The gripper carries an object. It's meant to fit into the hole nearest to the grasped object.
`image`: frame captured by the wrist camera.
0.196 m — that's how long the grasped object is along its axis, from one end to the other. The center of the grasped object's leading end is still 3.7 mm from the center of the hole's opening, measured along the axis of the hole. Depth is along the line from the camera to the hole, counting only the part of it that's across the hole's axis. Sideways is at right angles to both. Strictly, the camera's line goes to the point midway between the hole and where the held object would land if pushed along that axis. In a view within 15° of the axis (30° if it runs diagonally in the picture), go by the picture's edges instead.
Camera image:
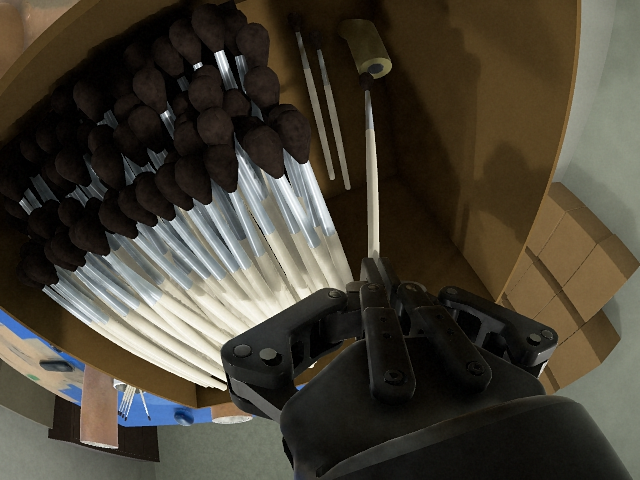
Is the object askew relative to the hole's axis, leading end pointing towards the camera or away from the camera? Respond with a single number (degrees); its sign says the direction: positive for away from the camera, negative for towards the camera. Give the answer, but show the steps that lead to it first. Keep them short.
Leading end at (365, 74)
50 mm back along its center line: (369, 122)
If it were straight, that would be at (382, 125)
The difference has a component of 5.0 px towards the camera
At about 0.6 px/mm, that's 5.0 / 0.6 = 8.3 mm
Its tail end leans asin(8.3 / 50) = 10° that way, so its leading end points away from the camera
Answer: 10
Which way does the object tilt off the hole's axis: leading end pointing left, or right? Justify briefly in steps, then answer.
Leading end at (365, 74)
50 mm back along its center line: (369, 122)
If it were straight, that would be at (382, 125)
The difference has a component of 11.5 px left
At about 1.34 px/mm, that's 11.5 / 1.34 = 8.6 mm
Its tail end leans asin(8.6 / 50) = 10° that way, so its leading end points right
Answer: Right
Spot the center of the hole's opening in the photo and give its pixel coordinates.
(375, 68)
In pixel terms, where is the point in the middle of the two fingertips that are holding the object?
(373, 271)
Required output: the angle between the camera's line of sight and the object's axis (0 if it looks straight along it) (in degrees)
45
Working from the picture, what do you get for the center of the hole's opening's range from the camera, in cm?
24.5 cm
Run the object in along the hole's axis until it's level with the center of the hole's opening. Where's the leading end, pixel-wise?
(364, 71)
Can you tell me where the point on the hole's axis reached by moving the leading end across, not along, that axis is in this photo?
(376, 72)
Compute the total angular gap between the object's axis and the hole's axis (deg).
14
